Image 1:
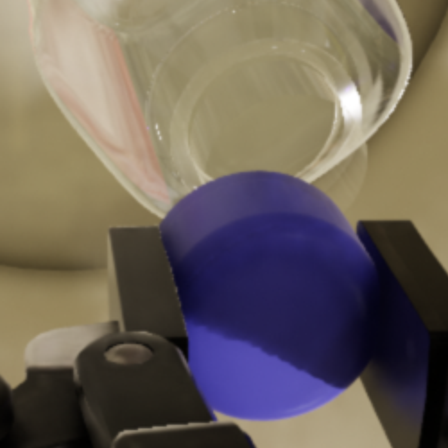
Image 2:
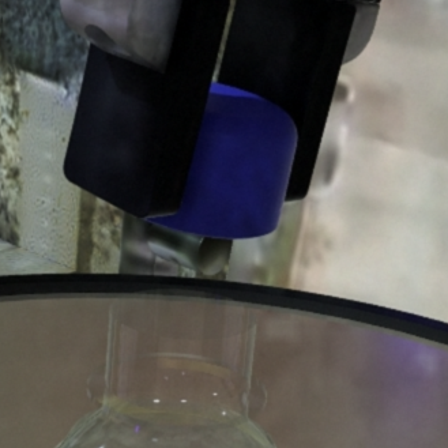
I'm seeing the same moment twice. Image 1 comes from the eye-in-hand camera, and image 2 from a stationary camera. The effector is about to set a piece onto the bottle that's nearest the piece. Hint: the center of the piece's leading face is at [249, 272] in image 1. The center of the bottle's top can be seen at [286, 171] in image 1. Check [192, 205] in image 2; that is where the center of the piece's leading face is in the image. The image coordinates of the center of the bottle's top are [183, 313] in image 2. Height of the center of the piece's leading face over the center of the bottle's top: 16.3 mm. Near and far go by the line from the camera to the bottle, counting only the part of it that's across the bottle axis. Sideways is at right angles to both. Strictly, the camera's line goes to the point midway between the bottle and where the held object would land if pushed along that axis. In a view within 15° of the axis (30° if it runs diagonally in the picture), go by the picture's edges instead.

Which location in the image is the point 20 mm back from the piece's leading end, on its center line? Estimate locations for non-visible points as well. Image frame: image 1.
[276, 332]
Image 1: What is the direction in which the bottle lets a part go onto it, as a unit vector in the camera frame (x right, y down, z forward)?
[-0.09, -0.56, 0.83]
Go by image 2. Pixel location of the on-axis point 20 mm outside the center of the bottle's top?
[192, 201]
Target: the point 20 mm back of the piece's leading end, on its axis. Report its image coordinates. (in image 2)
[216, 98]
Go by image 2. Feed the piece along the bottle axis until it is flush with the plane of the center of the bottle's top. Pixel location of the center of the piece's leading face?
[185, 291]
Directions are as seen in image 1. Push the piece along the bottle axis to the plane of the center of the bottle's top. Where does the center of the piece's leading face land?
[227, 218]
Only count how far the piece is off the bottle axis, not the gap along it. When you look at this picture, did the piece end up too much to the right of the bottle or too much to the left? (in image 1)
left
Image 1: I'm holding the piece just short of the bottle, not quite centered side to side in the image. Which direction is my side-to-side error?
Leftward.
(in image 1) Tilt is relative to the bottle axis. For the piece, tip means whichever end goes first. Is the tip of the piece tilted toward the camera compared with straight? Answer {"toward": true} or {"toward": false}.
{"toward": false}
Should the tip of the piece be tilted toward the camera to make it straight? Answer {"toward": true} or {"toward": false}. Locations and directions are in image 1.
{"toward": true}
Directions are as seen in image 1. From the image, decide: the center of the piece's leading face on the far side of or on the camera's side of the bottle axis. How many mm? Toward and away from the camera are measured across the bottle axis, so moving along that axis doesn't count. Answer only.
far side, 3.2 mm
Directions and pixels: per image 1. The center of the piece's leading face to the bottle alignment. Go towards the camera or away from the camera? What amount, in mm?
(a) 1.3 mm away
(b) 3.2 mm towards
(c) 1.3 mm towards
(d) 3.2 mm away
b
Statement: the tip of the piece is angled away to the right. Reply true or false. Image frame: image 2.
false
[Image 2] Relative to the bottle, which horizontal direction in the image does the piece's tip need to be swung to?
Right
